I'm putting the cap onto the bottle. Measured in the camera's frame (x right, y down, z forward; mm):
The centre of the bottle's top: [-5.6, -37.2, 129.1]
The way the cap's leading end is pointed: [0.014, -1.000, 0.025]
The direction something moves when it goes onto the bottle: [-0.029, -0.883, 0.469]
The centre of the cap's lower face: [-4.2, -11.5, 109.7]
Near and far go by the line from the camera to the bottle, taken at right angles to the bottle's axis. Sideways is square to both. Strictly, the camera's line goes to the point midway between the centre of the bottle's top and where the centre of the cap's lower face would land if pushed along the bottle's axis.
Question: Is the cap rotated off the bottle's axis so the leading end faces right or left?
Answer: right
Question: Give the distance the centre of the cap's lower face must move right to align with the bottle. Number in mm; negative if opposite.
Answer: -0.3
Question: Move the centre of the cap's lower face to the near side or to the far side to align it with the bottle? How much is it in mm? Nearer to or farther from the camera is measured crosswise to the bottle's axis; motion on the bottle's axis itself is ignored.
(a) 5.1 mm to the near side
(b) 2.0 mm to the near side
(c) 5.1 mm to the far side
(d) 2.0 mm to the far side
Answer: c
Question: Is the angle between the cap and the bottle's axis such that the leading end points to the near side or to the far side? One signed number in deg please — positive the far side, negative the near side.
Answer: -27
